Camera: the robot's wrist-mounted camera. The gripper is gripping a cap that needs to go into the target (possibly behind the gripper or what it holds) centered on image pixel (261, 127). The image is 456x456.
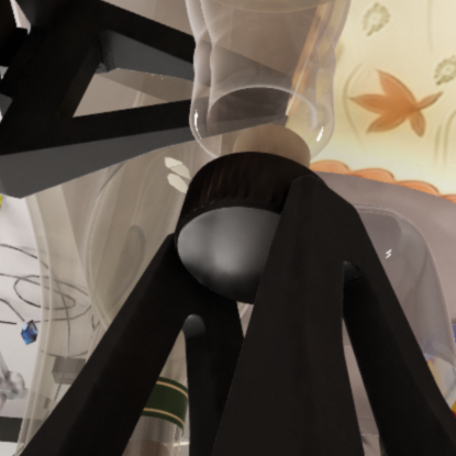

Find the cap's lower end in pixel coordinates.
(272, 150)
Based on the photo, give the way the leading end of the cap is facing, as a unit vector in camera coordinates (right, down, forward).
[0.19, -0.61, 0.77]
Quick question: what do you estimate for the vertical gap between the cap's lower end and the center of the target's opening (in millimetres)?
6.2 mm
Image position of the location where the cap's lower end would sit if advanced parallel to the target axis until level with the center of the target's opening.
(273, 127)
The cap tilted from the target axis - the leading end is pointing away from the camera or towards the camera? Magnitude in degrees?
away, 6°
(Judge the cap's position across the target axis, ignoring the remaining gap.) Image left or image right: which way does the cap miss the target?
Image right
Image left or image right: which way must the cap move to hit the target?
Image left
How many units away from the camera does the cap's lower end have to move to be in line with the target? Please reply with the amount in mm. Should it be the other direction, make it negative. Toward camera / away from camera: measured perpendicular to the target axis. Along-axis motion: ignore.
0.1
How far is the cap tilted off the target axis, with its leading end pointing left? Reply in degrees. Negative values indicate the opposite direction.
-6
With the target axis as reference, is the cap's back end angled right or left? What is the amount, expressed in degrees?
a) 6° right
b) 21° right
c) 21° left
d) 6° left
d
